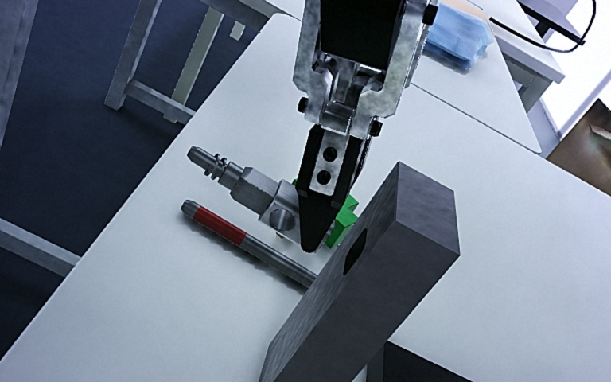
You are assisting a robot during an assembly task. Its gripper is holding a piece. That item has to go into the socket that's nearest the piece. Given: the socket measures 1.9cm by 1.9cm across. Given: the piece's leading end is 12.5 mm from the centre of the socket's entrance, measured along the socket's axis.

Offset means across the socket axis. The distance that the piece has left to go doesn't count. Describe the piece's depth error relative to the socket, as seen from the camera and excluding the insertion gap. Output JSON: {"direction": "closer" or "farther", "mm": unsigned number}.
{"direction": "farther", "mm": 14.2}
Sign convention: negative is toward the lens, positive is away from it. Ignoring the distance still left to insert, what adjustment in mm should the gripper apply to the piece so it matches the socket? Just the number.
-14.2
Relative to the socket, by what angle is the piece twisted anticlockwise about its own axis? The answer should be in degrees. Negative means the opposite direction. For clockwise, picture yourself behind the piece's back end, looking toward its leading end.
-1
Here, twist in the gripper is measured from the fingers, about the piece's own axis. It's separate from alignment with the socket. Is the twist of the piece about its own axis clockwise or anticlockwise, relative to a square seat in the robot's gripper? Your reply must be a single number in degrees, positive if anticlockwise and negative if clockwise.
-1
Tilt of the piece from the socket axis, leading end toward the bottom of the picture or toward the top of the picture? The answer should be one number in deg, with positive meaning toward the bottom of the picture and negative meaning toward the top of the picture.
3
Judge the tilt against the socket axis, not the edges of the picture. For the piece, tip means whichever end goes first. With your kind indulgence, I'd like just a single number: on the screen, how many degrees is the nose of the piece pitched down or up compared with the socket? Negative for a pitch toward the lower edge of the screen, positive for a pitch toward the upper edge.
-3°
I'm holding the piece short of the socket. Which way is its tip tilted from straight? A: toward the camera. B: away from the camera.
B
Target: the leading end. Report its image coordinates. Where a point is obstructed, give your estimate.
[325, 233]
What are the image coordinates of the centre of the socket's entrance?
[355, 251]
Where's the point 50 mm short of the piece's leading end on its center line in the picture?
[228, 174]
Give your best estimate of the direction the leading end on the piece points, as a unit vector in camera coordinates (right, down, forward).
[0.84, 0.52, 0.15]
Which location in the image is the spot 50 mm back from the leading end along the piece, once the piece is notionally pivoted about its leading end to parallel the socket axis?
[225, 180]
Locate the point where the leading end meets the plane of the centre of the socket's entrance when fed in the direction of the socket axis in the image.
[349, 246]
